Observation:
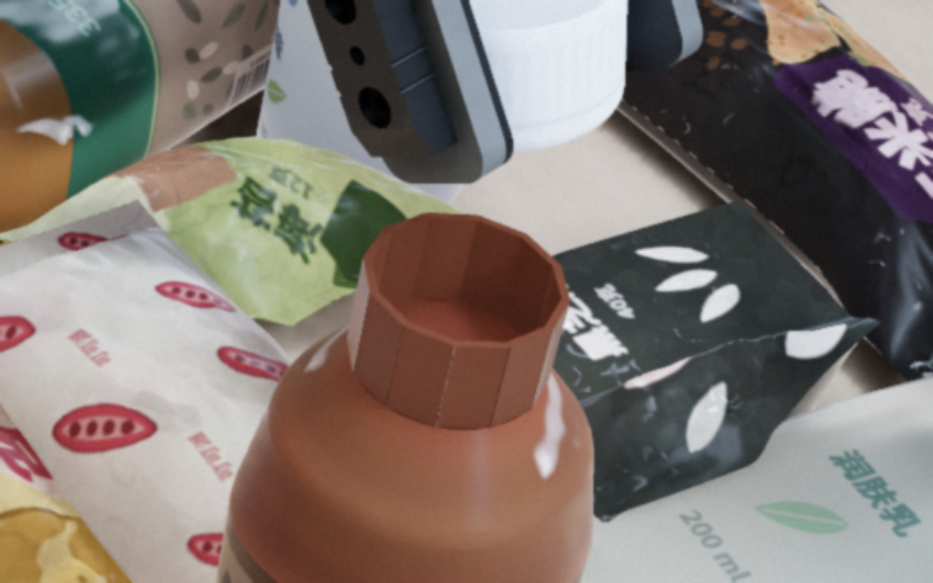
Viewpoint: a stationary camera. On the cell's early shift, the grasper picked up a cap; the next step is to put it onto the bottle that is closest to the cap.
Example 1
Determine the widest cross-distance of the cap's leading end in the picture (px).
249 px

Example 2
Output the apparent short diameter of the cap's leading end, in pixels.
125 px

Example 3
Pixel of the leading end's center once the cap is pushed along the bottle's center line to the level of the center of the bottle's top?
(467,224)

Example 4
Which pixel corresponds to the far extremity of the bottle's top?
(481,216)

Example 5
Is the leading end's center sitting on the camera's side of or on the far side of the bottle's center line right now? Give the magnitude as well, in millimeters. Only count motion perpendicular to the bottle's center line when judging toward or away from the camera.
Far side, 13.5 mm

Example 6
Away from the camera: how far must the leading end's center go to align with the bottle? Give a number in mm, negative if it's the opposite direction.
-13.5

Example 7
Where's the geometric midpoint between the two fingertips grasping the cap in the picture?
(541,79)

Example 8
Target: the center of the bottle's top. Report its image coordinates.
(466,278)

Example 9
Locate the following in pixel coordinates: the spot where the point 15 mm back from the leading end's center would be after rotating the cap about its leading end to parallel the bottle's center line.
(517,11)

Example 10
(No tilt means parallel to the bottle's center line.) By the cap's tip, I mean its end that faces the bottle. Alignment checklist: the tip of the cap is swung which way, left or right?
right

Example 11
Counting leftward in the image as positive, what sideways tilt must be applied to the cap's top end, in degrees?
-11°

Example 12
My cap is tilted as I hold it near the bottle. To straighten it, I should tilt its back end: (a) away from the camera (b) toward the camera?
b

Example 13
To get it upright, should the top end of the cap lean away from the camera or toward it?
toward

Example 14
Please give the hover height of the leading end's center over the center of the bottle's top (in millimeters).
26.9 mm

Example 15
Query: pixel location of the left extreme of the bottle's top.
(364,254)

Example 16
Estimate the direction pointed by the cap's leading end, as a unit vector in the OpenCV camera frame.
[0.00, 0.82, 0.57]

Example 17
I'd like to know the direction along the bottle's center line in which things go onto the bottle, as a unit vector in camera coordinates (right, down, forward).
[-0.18, 0.75, 0.63]

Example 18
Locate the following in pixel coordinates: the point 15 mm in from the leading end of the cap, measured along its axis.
(499,5)

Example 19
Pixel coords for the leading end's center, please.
(499,91)
